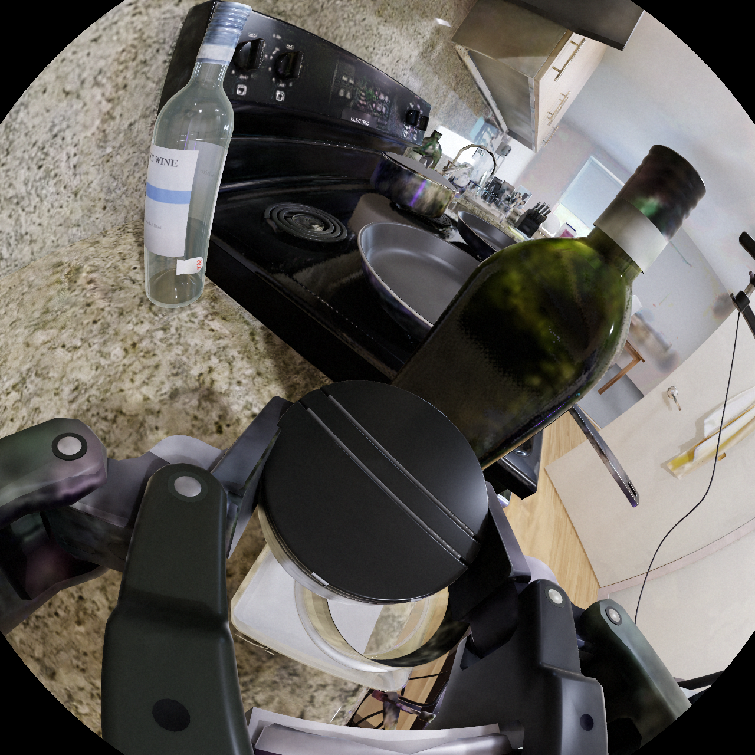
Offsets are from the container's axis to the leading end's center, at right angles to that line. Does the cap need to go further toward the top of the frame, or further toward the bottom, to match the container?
Further toward the bottom
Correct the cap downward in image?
Yes
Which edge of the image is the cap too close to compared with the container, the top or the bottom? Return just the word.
top
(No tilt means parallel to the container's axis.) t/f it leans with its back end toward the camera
true
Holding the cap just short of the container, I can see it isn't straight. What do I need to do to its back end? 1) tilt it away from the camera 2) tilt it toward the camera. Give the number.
1
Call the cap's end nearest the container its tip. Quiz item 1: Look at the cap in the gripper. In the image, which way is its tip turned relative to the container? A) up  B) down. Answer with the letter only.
B
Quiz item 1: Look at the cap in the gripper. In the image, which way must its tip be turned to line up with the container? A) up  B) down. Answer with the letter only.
A
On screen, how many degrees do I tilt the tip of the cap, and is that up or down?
2°, up
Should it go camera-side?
No.
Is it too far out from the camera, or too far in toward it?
Too far in toward the camera, 6.3 mm.
